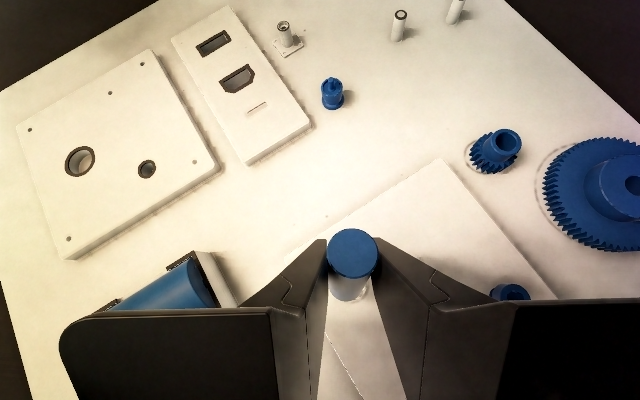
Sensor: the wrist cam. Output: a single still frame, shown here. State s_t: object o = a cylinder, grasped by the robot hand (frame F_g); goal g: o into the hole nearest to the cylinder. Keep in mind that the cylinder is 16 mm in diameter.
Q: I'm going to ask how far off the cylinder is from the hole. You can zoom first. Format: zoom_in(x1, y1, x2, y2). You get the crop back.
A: zoom_in(310, 230, 420, 340)
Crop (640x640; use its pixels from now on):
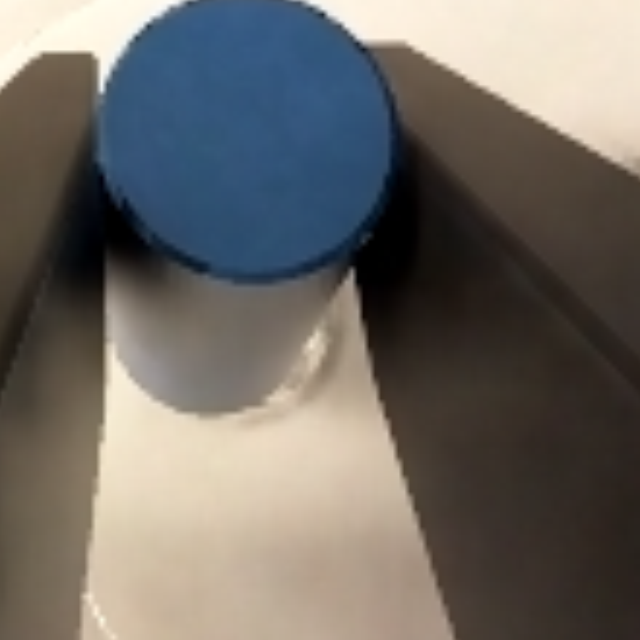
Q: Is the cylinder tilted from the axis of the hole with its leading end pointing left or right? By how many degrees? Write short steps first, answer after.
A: Leading end at (206, 310)
30 mm back along its center line: (228, 216)
If it were straight, that would be at (200, 329)
The difference has a component of 30.6 px right
At about 16.11 px/mm, that's 30.6 / 16.11 = 1.9 mm
Its rear end leans asin(1.9 / 30) = 4° that way, so its leading end points left
So: Left, 4°
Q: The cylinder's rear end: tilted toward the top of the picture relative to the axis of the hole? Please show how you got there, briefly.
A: Leading end at (206, 310)
30 mm back along its center line: (228, 216)
If it were straight, that would be at (200, 329)
The difference has a component of 112.1 px toward the top of the picture
At about 16.61 px/mm, that's 112.1 / 16.61 = 6.7 mm
Its rear end leans asin(6.7 / 30) = 13° that way, so its leading end points toward the bottom of the picture
So: Yes
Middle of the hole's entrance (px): (235, 310)
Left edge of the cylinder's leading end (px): (105, 308)
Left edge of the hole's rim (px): (141, 309)
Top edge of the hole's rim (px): (233, 213)
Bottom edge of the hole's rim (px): (237, 409)
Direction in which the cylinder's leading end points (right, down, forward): [0.03, 0.46, 0.89]
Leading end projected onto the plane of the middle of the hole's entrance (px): (209, 302)
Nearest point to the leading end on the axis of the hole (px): (236, 319)
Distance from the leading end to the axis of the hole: 2.4 mm
